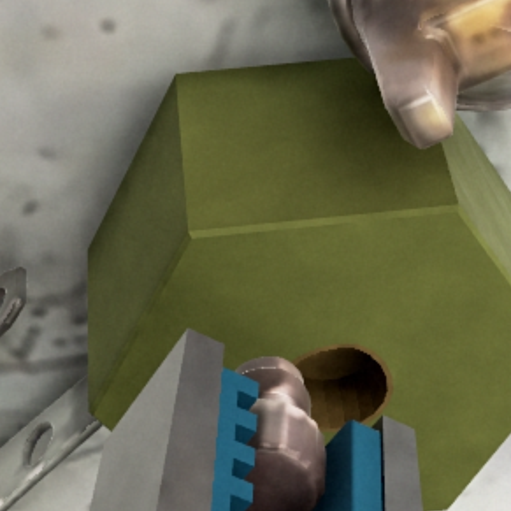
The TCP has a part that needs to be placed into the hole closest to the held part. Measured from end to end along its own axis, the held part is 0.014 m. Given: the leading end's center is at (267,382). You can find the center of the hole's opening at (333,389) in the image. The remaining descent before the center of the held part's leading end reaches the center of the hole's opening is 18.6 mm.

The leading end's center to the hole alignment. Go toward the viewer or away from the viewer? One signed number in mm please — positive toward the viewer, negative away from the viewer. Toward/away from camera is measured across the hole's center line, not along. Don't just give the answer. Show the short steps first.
Leading end at (267,382), hole at (333,389)
Gap along the axis ≈ 18.6 mm
Pushed straight in, it lands at (252,258)
Its miss has a component of 141.3 px toward the viewer
Scale that way ≈ 6.79 px/mm
Offset = 141.3 / 6.79 = 20.8 mm
Final answer: -20.8
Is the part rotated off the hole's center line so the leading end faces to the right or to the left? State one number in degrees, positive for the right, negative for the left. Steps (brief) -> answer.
Leading end at (267,382)
10 mm back along its center line: (264,459)
If it were straight, that would be at (277,458)
The difference has a component of 13.2 px to the left
At about 11.0 px/mm, that's 13.2 / 11.0 = 1.2 mm
Its rear end leans asin(1.2 / 10) = 7° that way, so its leading end points to the right
Final answer: +7
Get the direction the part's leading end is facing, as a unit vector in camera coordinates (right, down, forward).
[-0.01, -0.74, 0.67]
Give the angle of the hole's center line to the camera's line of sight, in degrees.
45°
